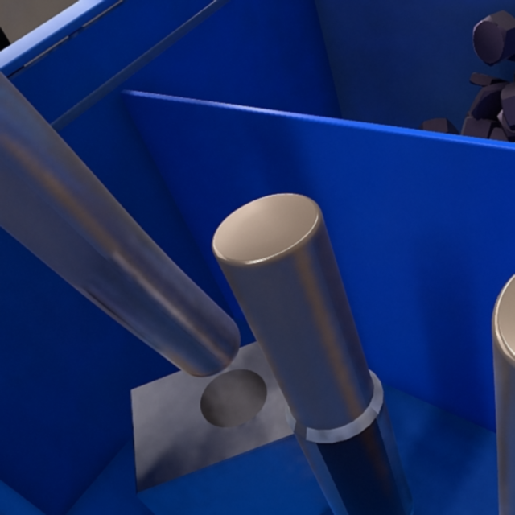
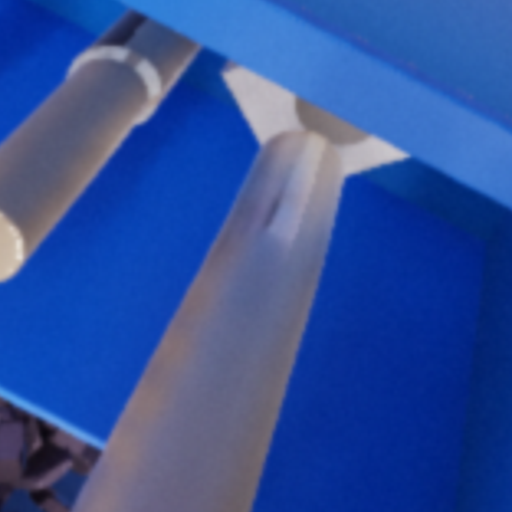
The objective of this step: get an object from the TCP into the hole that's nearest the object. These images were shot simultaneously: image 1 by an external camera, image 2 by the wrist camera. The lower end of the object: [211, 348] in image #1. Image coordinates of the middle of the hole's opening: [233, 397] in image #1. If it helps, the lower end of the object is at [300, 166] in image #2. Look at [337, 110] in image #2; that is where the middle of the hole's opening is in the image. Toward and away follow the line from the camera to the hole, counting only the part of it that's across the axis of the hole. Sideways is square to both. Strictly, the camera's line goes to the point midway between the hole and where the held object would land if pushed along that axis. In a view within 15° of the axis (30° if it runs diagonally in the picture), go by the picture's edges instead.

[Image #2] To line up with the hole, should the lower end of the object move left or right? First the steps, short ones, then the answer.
Leading end at [300, 166], hole at [337, 110]
Gap along the axis ≈ 24.0 mm
Pushed straight in, it lands at [327, 108]
Its miss has a component of 9.9 px left
Scale that way ≈ 4.28 px/mm
Offset = 9.9 / 4.28 = 2.3 mm
Answer: right
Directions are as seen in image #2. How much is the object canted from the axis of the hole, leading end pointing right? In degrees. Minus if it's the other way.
-1
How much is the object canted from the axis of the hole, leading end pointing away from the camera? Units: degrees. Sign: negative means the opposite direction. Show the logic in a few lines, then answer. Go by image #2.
If it were straight, the object would be seen about 37° from end-on
It's seen about 26° from end-on
Its back end leans 37 - 26 = 11° toward the camera, so its leading end points away from the camera
Answer: 11
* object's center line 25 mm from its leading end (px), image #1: [159, 300]
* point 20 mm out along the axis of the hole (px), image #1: [208, 356]
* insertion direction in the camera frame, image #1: [0.30, 0.70, 0.65]
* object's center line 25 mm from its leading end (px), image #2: [278, 222]
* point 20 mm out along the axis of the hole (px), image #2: [316, 157]
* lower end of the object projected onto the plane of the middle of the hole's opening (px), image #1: [240, 398]
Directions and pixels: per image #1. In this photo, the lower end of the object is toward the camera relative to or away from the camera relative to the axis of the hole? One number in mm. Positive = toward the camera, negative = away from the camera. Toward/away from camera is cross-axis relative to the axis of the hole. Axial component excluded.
1.7
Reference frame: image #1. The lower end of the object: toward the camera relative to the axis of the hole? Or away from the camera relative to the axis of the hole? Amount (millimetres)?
1.7 mm toward
